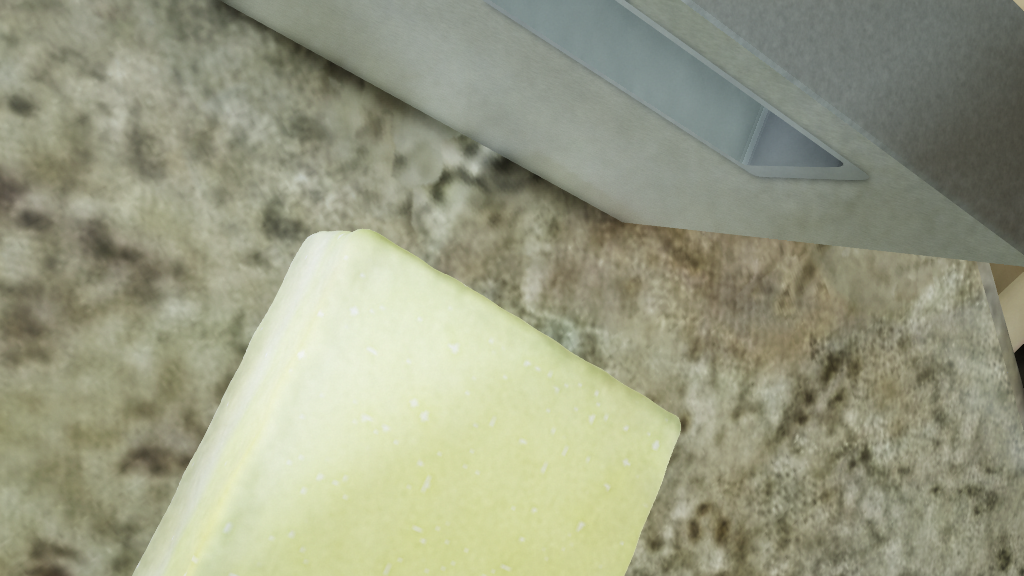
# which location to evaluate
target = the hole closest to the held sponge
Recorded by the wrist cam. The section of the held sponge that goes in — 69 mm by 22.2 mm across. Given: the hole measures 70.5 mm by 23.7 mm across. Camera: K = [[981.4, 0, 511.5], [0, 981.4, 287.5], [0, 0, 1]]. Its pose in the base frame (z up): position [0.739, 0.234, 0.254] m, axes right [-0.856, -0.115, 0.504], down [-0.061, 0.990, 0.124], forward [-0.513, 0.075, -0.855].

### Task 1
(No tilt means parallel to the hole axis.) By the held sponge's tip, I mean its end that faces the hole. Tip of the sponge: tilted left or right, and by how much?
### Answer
Right by 2°
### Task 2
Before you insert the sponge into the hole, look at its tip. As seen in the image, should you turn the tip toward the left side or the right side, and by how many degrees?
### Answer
The left side, 2 degrees
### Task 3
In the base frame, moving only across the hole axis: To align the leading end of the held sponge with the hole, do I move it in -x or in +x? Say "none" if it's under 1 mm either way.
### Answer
+x
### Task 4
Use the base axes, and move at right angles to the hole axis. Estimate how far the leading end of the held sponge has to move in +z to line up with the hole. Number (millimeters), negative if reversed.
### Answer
18.6
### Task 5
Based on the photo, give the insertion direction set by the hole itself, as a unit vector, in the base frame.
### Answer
[-0.31, -0.95, 0.00]
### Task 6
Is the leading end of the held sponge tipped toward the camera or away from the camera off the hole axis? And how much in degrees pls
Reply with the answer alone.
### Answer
away, 8 deg
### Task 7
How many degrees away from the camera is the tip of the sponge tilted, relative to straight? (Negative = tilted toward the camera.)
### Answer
8°
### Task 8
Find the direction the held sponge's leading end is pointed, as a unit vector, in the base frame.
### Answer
[-0.40, -0.91, -0.10]
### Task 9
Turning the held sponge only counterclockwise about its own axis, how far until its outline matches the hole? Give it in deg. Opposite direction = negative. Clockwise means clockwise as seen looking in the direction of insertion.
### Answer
0
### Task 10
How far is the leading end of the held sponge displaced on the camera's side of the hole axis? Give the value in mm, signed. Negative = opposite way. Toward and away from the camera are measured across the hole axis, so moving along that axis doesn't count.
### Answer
-19.4
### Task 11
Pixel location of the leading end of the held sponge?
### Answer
(508, 324)
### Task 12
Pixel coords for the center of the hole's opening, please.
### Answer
(642, 63)
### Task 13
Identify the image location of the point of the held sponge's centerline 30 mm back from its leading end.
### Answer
(432, 498)
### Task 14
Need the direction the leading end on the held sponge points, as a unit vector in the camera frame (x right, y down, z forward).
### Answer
[0.40, -0.89, 0.22]
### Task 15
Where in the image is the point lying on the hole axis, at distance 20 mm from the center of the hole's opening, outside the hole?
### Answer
(592, 188)
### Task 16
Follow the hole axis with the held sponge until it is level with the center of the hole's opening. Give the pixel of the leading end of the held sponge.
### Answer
(602, 91)
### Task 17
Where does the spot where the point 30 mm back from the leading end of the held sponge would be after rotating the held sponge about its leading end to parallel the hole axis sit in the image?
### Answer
(438, 498)
